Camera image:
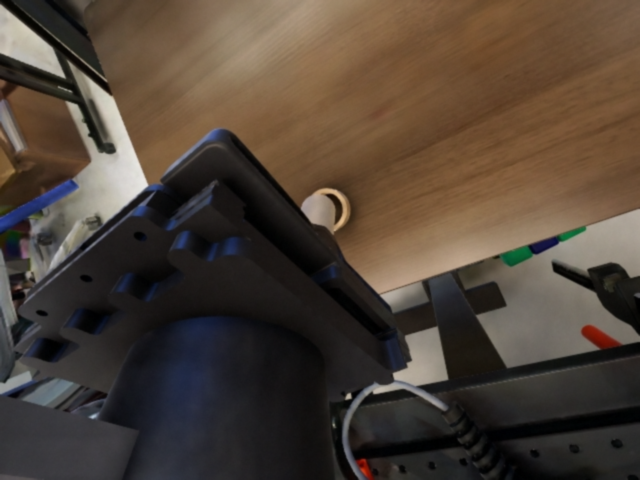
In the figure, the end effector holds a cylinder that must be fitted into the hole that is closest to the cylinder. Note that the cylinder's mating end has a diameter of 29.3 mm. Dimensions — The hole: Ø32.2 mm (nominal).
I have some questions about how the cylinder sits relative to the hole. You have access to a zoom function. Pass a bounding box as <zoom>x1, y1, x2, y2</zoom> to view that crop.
<zoom>270, 150, 370, 250</zoom>
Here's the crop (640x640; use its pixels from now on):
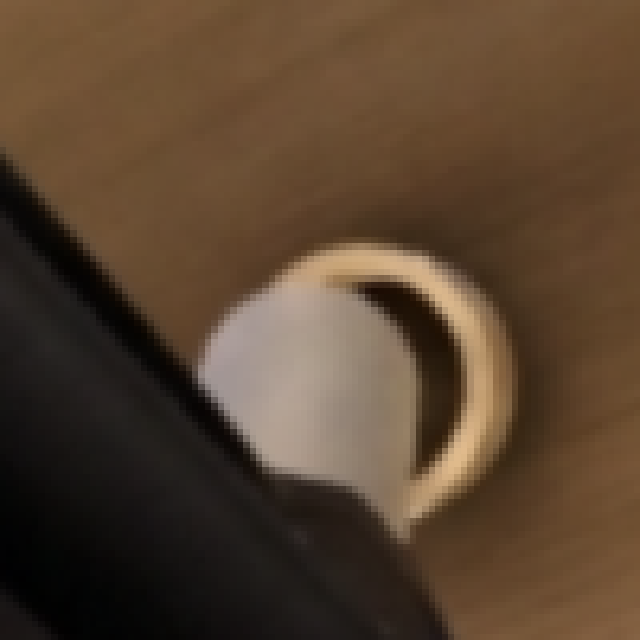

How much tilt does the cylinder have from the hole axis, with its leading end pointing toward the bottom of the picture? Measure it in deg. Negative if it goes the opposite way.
-22

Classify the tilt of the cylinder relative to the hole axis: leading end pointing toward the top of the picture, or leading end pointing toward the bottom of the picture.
Up

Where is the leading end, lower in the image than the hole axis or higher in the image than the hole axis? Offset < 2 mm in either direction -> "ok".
ok

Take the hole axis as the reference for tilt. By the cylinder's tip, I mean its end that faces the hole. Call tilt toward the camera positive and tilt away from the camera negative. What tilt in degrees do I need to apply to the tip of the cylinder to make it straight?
+15°

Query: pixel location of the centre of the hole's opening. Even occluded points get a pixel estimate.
[357, 385]

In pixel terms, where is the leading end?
[310, 385]

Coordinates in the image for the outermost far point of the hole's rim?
[252, 384]

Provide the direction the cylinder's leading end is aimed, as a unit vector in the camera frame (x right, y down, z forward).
[0.07, -0.47, 0.88]

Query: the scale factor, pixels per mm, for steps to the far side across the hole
6.5

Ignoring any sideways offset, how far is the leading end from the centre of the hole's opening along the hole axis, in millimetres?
Hard to tell at this size: probably 4 to 32 mm. A closer look would help.

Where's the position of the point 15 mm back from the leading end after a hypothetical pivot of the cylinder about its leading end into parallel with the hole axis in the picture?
[272, 384]

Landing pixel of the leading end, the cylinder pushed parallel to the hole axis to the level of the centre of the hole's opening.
[358, 386]

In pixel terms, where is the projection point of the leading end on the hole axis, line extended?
[309, 384]
